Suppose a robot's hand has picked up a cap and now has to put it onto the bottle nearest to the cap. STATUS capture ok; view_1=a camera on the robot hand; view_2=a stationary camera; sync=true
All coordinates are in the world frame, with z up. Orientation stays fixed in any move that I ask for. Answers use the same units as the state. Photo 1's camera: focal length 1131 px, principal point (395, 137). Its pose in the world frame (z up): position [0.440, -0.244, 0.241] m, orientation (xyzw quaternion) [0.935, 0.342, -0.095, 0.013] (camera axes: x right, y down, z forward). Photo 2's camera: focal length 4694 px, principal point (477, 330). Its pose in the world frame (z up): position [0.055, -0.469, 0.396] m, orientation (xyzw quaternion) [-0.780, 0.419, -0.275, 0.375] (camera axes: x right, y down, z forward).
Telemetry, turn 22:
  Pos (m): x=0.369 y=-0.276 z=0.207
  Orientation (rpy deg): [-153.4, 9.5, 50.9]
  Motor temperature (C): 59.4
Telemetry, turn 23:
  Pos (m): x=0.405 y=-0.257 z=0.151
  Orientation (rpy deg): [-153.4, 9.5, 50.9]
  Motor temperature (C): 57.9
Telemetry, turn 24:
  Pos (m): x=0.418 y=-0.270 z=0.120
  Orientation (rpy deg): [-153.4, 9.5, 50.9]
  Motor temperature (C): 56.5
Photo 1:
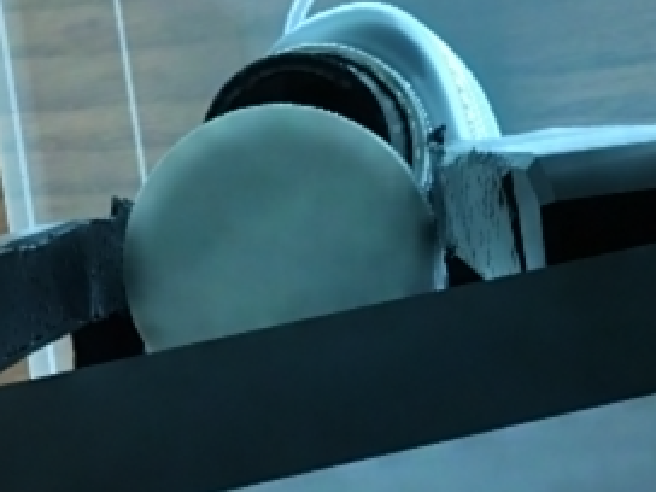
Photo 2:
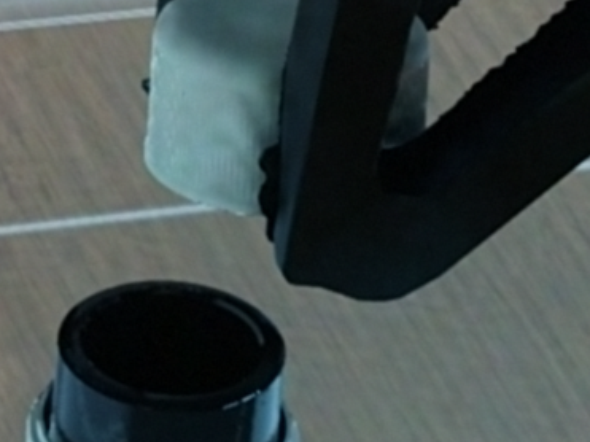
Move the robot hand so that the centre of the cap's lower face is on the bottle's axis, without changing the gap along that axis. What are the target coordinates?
x=0.406 y=-0.265 z=0.120

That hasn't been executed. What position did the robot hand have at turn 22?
x=0.369 y=-0.276 z=0.207

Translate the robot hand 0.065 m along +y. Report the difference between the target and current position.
x=0.000 y=0.065 z=0.000
